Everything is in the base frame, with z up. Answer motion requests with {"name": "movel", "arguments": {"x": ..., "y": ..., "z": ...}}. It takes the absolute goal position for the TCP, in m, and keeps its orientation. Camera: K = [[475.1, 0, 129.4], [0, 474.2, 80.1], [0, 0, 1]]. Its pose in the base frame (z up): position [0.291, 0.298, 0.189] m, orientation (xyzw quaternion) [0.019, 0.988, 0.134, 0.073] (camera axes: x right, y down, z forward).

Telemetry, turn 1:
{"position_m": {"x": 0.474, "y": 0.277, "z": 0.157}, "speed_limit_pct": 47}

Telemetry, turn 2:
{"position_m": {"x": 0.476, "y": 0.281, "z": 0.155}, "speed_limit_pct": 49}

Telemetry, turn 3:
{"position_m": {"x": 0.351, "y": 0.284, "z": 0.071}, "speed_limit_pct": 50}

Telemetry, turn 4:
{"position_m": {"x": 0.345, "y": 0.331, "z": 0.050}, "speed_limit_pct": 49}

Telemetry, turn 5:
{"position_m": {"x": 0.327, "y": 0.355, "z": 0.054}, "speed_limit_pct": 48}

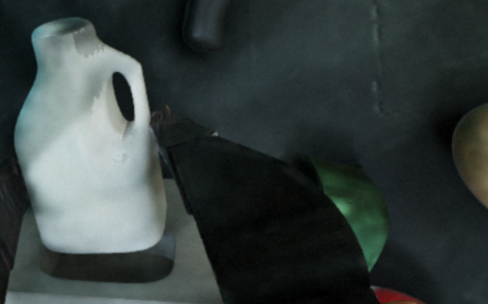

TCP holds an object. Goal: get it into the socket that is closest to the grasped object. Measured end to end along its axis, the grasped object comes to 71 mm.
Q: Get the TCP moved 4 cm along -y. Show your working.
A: Now at {"x": 0.327, "y": 0.355, "z": 0.054}
Move by {"x": 0.000, "y": -0.040, "z": 0.000}
x: 0.327 + 0.000 = 0.327
y: 0.355 - 0.040 = 0.315
z: 0.054 + 0.000 = 0.054
Answer: {"name": "movel", "arguments": {"x": 0.327, "y": 0.315, "z": 0.054}}
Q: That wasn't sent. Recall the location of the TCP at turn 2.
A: {"x": 0.476, "y": 0.281, "z": 0.155}
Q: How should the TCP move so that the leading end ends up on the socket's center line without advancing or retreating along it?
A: {"name": "movel", "arguments": {"x": 0.325, "y": 0.355, "z": 0.059}}
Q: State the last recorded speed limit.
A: 48%
